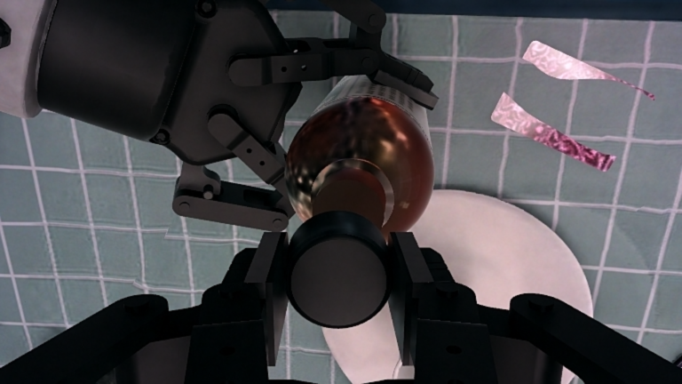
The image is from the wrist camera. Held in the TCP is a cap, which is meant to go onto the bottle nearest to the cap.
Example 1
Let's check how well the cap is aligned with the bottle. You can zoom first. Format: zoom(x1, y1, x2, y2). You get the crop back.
zoom(250, 150, 430, 330)
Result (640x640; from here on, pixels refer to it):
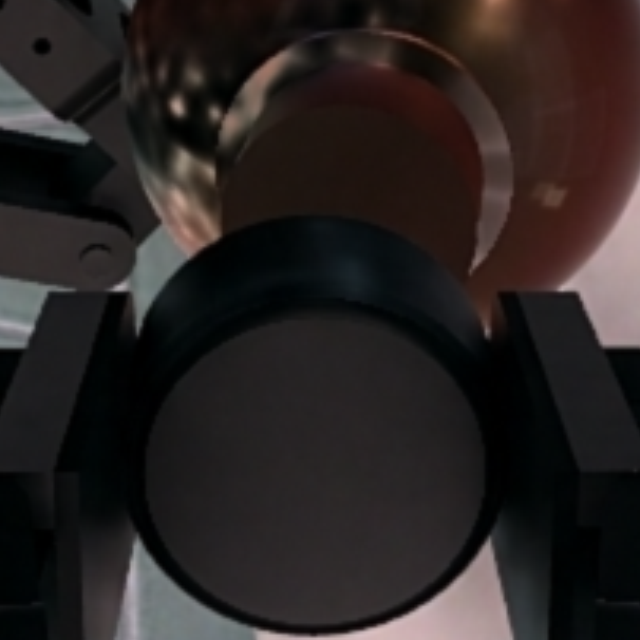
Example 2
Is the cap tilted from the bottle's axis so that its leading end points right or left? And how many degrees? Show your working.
Leading end at (311, 382)
10 mm back along its center line: (313, 436)
If it were straight, that would be at (296, 439)
The difference has a component of 16.2 px right
At about 12.55 px/mm, that's 16.2 / 12.55 = 1.3 mm
Its back end leans asin(1.3 / 10) = 7° that way, so its leading end points left
So: Left, 7 deg
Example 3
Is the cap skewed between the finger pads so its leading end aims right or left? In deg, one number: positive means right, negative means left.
-1
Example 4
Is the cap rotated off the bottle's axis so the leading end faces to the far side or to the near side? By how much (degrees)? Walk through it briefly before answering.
Leading end at (311, 382)
10 mm back along its center line: (313, 436)
If it were straight, that would be at (296, 439)
The difference has a component of 6.6 px to the near side
At about 11.06 px/mm, that's 6.6 / 11.06 = 0.6 mm
Its back end leans asin(0.6 / 10) = 3° that way, so its leading end points to the far side
So: Far side, 3 deg
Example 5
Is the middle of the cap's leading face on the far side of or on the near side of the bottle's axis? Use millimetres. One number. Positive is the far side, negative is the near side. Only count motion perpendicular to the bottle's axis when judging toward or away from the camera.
4.0
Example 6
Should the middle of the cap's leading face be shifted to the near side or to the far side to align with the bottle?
Near side
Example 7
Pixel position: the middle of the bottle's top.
(347, 228)
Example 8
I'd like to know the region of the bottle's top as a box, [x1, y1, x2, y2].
[220, 104, 478, 347]
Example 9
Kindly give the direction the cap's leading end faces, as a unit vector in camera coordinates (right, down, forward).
[-0.02, -0.31, 0.95]
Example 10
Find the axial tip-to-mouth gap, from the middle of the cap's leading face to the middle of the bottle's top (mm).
25.0 mm
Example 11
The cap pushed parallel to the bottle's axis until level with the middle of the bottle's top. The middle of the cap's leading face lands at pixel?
(343, 266)
